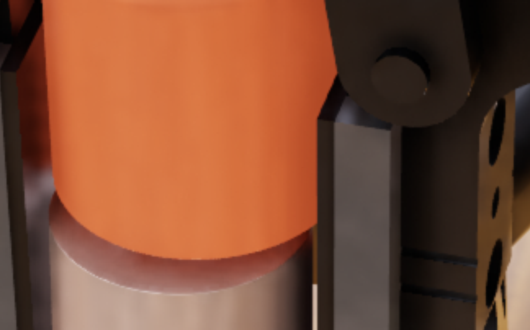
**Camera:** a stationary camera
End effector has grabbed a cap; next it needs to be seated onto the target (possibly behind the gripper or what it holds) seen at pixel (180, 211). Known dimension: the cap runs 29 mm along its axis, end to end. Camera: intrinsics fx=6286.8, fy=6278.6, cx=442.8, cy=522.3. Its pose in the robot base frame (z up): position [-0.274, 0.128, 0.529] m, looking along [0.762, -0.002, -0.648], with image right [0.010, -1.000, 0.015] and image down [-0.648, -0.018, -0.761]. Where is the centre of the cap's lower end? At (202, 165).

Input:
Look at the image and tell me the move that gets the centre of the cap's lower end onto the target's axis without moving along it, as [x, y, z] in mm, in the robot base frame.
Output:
[-3.2, 1.8, 0.0]

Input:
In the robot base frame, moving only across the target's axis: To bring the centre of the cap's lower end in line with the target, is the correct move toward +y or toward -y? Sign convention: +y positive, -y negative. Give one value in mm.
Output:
+1.8

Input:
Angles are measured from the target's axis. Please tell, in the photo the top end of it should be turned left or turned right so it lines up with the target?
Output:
right

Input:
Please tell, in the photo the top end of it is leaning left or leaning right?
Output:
left

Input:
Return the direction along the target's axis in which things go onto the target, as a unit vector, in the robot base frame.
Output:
[0.00, 0.00, -1.00]

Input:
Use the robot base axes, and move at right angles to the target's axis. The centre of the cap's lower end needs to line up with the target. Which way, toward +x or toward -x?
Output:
-x

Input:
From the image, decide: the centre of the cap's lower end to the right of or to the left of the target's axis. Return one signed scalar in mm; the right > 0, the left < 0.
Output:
+2.0

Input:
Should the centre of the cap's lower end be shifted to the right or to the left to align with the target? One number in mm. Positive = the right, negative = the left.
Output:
-2.0

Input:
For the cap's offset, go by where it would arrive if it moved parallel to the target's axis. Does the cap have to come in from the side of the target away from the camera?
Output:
Yes

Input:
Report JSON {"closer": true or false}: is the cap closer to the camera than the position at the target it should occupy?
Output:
{"closer": false}

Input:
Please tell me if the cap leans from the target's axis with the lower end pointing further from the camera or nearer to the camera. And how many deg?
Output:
Further, 1°

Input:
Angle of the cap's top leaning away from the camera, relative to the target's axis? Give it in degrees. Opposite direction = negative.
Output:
-1

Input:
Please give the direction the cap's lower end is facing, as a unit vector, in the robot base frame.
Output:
[0.02, -0.03, -1.00]

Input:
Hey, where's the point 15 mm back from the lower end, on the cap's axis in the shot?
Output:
(196, 32)

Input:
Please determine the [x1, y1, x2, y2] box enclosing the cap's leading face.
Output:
[52, 73, 352, 260]

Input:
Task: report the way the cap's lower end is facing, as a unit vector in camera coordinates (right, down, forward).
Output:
[0.01, 0.75, 0.67]

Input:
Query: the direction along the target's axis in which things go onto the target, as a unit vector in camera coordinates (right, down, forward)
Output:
[-0.01, 0.76, 0.65]

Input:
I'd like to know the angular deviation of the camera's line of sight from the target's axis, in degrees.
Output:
52°

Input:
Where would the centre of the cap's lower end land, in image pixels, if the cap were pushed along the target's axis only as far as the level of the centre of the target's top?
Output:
(202, 189)

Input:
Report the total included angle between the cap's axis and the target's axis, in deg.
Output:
2°
